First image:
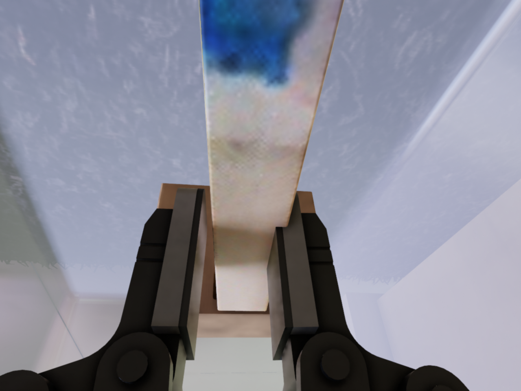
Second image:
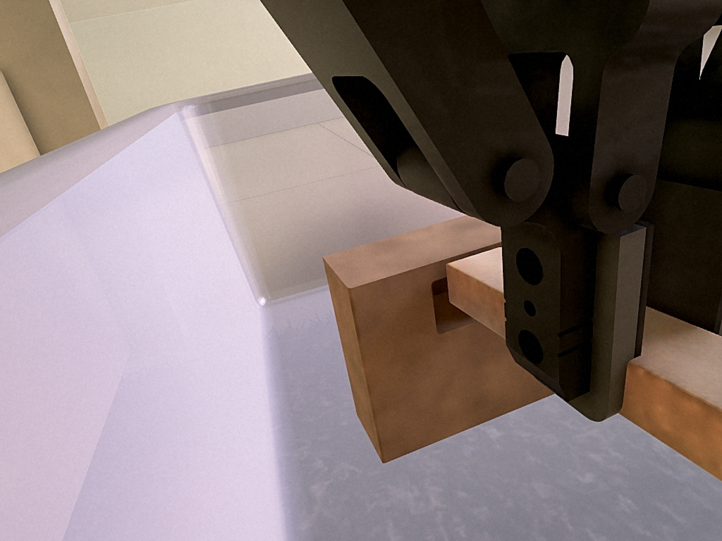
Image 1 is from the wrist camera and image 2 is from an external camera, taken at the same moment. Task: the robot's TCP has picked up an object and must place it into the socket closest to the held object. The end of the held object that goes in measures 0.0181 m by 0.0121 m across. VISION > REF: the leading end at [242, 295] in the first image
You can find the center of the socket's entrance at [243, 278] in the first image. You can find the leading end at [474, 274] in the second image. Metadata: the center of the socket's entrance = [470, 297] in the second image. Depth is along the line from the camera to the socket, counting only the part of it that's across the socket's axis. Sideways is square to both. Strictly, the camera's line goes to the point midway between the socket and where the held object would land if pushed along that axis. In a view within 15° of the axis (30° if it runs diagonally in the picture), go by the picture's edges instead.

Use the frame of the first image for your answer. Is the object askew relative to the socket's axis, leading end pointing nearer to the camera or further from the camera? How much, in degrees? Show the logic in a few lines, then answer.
Leading end at [242, 295]
50 mm back along its center line: [249, 220]
If it were straight, that would be at [260, 217]
The difference has a component of 5.2 px nearer to the camera
At about 3.04 px/mm, that's 5.2 / 3.04 = 1.7 mm
Its tail end leans asin(1.7 / 50) = 2° that way, so its leading end points further from the camera
=> Further, 2°

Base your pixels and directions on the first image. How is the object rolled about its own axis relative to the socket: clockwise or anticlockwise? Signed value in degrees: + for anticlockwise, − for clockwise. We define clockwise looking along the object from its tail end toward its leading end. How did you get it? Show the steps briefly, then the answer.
Across its leading end, its midline runs from [218, 295] to [266, 296]
Matched to the socket, that would run from [218, 295] to [266, 295]
So it's rolled about 2° clockwise
=> -2

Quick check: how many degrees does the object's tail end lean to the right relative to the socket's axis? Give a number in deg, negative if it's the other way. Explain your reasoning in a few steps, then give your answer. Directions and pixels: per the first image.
Leading end at [242, 295]
50 mm back along its center line: [249, 220]
If it were straight, that would be at [260, 217]
The difference has a component of 9.7 px to the left
At about 3.78 px/mm, that's 9.7 / 3.78 = 2.6 mm
Its tail end leans asin(2.6 / 50) = 3° that way, so its leading end points to the right
=> -3

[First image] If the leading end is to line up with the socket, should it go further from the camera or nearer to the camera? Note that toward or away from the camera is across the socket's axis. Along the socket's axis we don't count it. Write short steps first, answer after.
The first image: leading end at [242, 295], socket at [243, 278]
The second image: leading end at [474, 274], socket at [470, 297]
Let g be the gap along the axis, d the offset away from the first image's camera, and s the offset to the right in the first image
s ≈ 1.0 mm
In the first image it looks -6.2 mm out along the axis: 0.45 g + 0.89 d - 0.01 s = -6.2
In the second image it looks -3.0 mm out along the axis: 0.64 g + 0.46 d - 0.62 s = -3.0
Solving: g = 2.0 mm, d = -8.0 mm
=> Further
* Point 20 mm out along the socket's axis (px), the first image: [249, 252]
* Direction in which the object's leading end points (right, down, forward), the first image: [-0.08, 0.62, 0.78]
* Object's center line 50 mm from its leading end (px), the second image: [629, 356]
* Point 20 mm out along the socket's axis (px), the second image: [512, 328]
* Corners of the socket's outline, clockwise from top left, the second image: [430, 282], [504, 258], [506, 311], [437, 335]
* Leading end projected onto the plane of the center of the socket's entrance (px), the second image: [470, 271]
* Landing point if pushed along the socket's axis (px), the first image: [241, 297]

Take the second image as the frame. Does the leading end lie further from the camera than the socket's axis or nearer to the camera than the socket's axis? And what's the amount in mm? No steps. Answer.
Nearer, 5.3 mm
